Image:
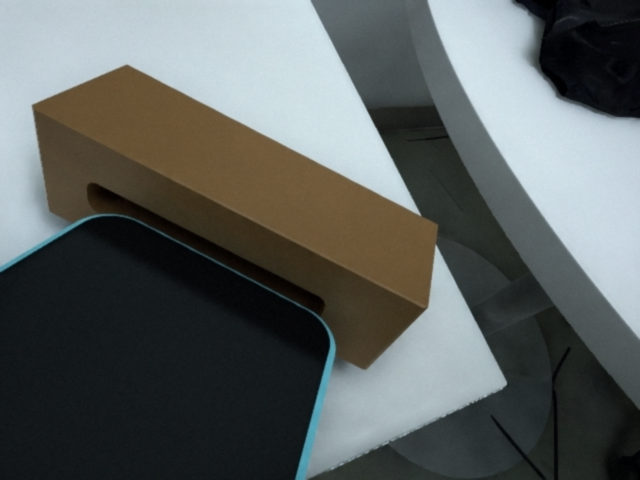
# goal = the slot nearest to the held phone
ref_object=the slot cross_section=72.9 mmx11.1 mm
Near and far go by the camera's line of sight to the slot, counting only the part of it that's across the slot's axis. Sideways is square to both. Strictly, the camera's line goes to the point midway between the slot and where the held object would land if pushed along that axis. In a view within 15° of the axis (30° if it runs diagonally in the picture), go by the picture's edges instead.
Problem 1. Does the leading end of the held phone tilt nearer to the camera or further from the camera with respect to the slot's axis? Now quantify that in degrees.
Further, 12°
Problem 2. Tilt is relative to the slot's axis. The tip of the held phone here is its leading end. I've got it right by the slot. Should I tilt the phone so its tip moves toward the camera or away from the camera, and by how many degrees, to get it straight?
Tip toward the camera, 12°
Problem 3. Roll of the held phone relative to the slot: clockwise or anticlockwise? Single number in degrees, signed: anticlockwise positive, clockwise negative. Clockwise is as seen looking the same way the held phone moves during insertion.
-2
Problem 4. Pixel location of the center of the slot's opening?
(205, 253)
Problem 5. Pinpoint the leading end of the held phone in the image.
(222, 273)
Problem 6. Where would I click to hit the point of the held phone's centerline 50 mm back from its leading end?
(98, 438)
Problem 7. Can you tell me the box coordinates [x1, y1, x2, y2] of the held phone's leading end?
[121, 214, 321, 329]
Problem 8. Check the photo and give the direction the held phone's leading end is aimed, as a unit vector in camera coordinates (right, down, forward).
[0.20, -0.47, 0.86]
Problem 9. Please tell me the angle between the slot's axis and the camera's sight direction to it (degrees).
52°
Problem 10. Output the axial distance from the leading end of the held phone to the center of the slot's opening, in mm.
3 mm
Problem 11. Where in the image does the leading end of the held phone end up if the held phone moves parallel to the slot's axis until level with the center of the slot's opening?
(227, 266)
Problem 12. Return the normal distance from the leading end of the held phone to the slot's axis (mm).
7 mm
